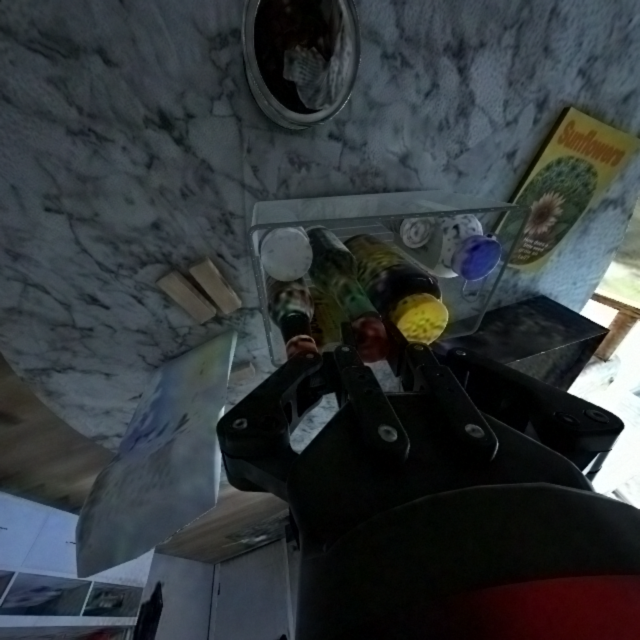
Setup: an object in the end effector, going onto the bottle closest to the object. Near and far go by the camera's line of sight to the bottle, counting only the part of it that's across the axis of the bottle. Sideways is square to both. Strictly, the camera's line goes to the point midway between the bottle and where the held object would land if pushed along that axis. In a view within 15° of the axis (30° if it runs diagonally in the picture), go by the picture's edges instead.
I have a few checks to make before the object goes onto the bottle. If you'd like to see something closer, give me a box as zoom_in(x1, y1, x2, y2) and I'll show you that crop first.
zoom_in(310, 270, 410, 370)
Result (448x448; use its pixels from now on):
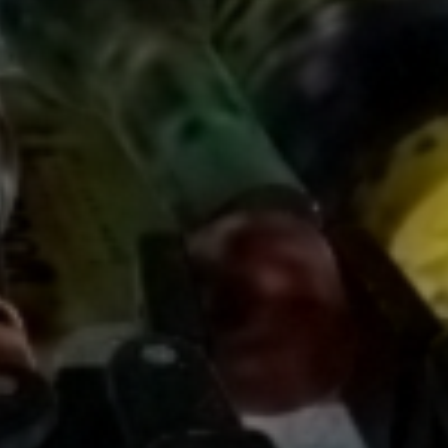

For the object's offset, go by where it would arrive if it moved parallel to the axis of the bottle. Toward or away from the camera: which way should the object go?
Away from the camera

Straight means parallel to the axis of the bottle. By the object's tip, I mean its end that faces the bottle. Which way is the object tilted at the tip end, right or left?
Right

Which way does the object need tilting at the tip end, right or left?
Left

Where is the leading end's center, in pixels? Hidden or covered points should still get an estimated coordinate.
(250, 274)

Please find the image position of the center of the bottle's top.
(259, 239)

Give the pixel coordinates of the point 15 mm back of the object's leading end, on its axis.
(267, 343)

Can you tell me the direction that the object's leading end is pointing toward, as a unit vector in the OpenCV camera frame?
[-0.01, -0.62, 0.78]
